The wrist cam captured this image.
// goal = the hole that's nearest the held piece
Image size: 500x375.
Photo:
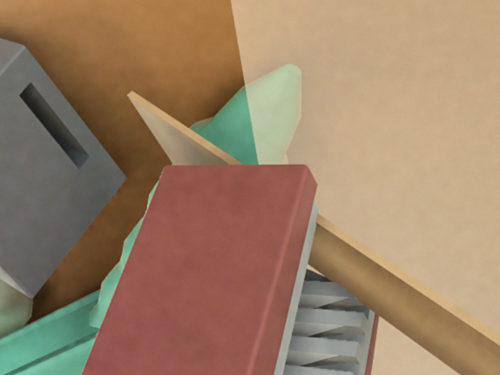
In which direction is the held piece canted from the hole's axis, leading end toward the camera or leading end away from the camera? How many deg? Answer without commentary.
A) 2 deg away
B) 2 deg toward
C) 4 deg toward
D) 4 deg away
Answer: A
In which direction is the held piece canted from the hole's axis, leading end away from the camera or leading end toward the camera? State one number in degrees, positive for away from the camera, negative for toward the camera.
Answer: +2
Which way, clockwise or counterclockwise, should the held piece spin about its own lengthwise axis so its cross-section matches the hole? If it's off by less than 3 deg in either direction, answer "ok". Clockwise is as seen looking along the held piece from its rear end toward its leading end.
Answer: ok
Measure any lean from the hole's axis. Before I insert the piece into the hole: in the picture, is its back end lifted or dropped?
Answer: Dropped
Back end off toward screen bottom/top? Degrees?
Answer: Toward screen bottom, 11°
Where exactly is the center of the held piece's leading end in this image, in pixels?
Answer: (154, 130)
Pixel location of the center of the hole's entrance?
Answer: (55, 127)
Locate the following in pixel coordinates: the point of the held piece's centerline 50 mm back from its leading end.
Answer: (406, 305)
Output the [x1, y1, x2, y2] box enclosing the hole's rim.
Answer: [18, 81, 89, 169]
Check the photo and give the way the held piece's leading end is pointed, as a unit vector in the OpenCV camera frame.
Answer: [-0.52, -0.33, 0.79]
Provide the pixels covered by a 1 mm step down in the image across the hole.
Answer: 5.8
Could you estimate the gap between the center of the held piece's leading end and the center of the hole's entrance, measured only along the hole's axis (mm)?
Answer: 22.7 mm
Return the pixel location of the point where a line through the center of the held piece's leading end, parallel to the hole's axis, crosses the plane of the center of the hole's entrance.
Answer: (65, 99)
